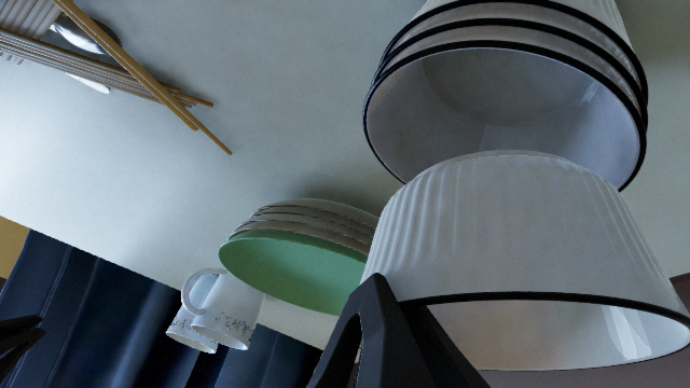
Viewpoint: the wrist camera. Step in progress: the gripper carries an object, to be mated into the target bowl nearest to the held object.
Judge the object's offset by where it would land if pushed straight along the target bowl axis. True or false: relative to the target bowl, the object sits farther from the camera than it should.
True
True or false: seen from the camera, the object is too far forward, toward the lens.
False
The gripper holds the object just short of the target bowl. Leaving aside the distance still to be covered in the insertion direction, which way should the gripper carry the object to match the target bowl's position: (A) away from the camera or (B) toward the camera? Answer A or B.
B
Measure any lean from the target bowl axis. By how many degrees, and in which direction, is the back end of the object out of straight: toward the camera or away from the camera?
5.0°, away from the camera
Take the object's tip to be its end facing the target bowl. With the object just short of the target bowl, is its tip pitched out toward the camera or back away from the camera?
Out toward the camera
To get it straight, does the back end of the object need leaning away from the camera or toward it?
Toward the camera
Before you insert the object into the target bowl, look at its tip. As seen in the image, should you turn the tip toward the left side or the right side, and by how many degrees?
The right side, 13.7 degrees
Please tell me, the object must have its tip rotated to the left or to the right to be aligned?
To the right.
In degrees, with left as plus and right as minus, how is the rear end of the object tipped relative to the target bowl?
-13.7°
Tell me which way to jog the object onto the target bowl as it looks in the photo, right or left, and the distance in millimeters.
Left, 5.5 millimeters
